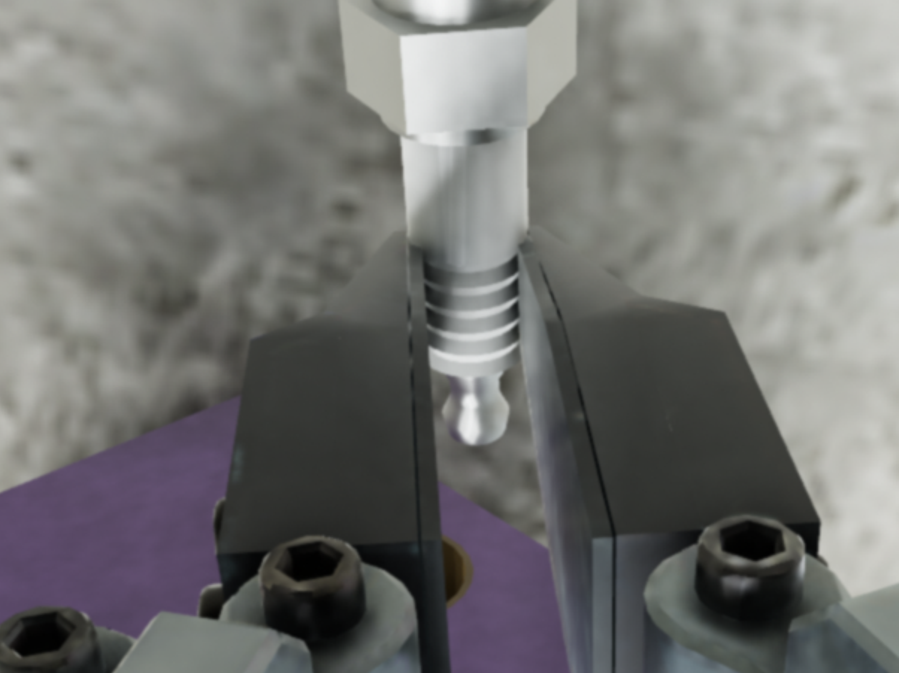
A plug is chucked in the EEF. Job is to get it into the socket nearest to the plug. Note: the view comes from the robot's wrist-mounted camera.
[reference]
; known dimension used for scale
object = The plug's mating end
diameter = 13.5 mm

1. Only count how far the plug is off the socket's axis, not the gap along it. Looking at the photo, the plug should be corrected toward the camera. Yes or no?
No
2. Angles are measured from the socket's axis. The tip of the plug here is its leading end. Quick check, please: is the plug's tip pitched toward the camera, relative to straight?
No
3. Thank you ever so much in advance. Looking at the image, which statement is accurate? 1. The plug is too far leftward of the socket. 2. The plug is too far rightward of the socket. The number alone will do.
2
